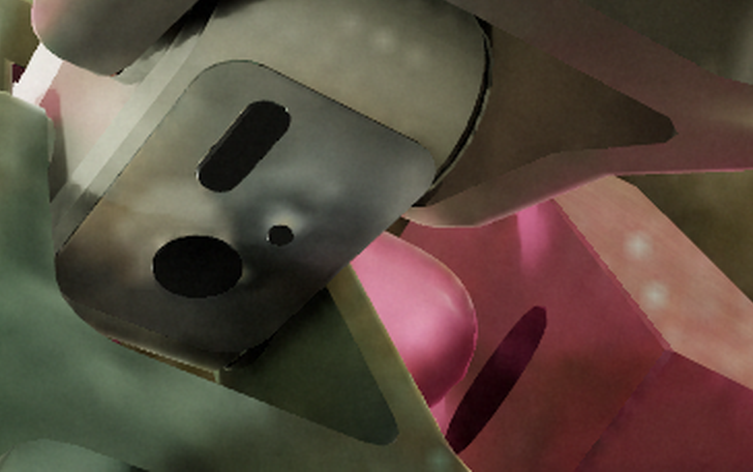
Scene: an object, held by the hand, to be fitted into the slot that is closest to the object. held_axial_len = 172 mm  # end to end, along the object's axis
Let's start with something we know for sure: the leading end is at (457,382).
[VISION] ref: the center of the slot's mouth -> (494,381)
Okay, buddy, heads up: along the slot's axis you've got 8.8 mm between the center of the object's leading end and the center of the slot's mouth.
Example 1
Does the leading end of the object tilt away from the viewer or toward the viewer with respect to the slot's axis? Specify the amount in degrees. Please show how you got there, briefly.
Leading end at (457,382)
10 mm back along its center line: (388,343)
If it were straight, that would be at (382,346)
The difference has a component of 3.7 px toward the viewer
At about 3.5 px/mm, that's 3.7 / 3.5 = 1.1 mm
Its back end leans asin(1.1 / 10) = 6° that way, so its leading end points away from the viewer
Answer: 6° away
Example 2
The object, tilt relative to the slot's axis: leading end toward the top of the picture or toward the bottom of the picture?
down
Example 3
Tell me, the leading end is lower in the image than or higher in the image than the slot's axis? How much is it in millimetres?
2.1 mm lower
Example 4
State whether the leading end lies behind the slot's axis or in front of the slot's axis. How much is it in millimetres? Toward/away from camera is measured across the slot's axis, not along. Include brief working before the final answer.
Leading end at (457,382), slot at (494,381)
Gap along the axis ≈ 8.8 mm
Pushed straight in, it lands at (521,413)
Its miss has a component of 37.1 px toward the viewer
Scale that way ≈ 4.36 px/mm
Offset = 37.1 / 4.36 = 8.5 mm
Answer: 8.5 mm in front
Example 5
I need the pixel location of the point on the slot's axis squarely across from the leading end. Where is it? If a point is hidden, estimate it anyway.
(434,352)
